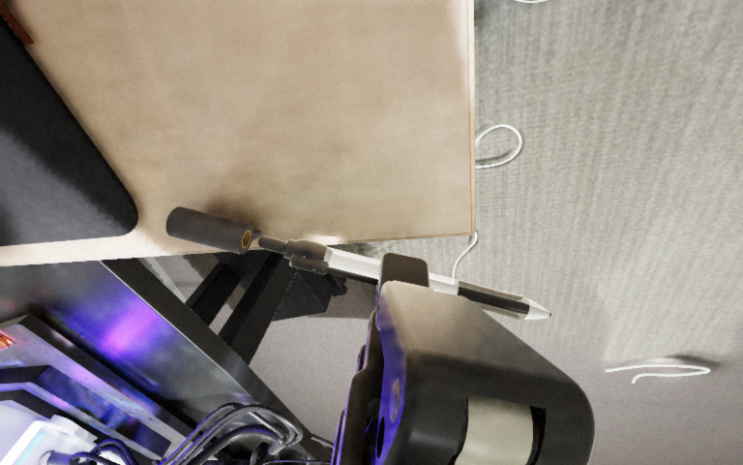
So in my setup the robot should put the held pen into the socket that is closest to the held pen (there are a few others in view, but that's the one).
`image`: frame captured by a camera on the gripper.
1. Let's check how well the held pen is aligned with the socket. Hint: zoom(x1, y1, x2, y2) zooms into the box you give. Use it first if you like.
zoom(200, 200, 320, 320)
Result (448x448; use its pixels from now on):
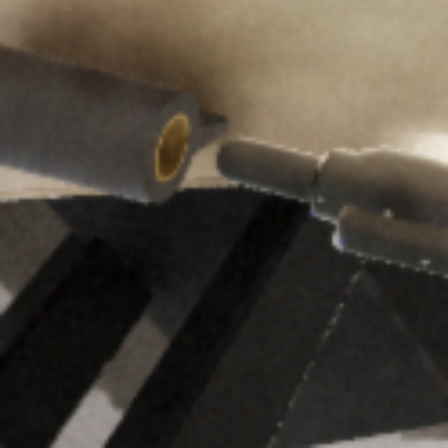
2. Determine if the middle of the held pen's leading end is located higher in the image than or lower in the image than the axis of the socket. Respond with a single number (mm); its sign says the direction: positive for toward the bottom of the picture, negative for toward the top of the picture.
-0.6
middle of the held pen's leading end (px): [222, 155]
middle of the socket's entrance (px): [172, 148]
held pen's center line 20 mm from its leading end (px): [371, 193]
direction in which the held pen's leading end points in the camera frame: [-0.97, -0.24, 0.01]
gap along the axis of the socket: 7.5 mm
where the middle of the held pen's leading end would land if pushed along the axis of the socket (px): [166, 141]
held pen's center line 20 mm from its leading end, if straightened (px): [371, 193]
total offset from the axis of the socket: 2.7 mm
